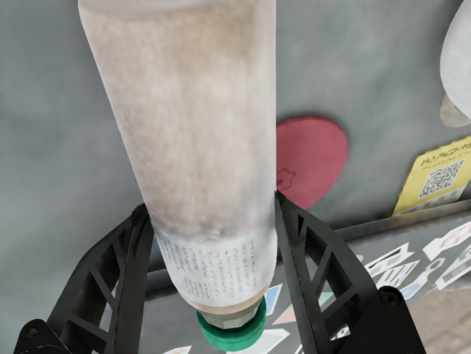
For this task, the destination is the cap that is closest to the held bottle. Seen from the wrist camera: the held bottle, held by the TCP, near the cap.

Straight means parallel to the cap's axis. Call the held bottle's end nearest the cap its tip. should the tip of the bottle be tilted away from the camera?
no

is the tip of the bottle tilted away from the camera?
yes

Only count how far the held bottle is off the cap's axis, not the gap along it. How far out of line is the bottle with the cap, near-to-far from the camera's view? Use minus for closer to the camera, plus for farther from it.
-2.9 mm
